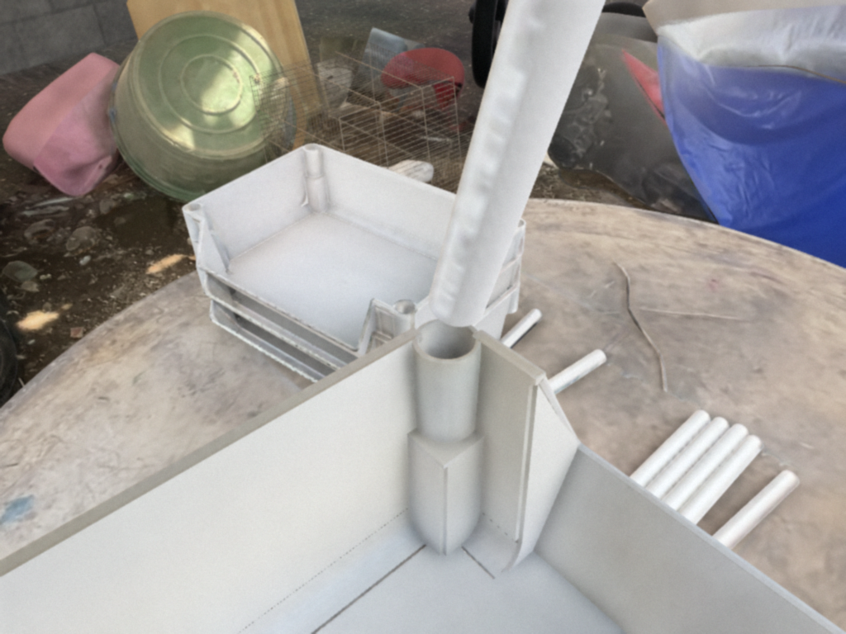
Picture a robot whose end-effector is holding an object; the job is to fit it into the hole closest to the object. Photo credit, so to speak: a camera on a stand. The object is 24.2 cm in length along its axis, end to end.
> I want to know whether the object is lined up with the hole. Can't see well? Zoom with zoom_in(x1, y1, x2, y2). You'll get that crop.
zoom_in(240, 40, 580, 380)
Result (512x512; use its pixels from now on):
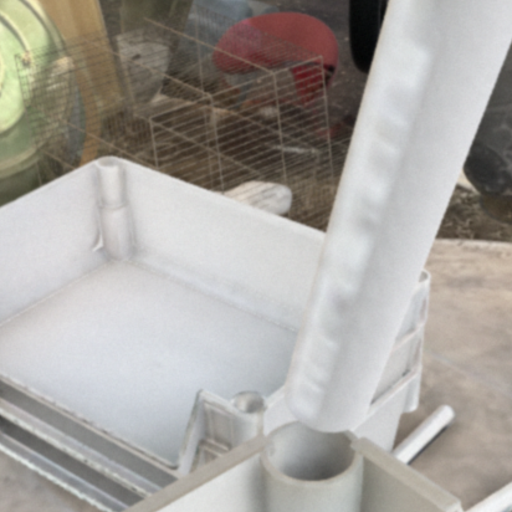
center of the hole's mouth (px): (311, 451)
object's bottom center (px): (325, 398)
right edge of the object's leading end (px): (368, 403)
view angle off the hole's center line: 49°
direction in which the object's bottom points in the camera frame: [-0.16, 0.58, 0.80]
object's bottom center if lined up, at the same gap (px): (311, 391)
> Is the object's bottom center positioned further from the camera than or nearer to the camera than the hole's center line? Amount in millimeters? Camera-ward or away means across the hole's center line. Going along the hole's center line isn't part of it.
1.8 mm nearer
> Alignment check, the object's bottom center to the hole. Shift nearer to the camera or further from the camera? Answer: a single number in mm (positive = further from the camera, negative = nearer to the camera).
1.8
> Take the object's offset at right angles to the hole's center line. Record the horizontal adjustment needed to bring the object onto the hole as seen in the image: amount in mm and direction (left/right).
2.3 mm left
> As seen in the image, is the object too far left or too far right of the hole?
Too far right
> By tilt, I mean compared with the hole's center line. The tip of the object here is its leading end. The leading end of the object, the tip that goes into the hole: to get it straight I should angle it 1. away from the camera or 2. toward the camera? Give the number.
2
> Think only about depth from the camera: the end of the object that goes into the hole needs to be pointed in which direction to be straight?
Toward the camera
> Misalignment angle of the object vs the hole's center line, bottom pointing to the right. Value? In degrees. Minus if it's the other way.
-11
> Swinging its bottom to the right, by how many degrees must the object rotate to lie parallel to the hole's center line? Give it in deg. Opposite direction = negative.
11
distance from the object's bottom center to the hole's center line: 3.0 mm
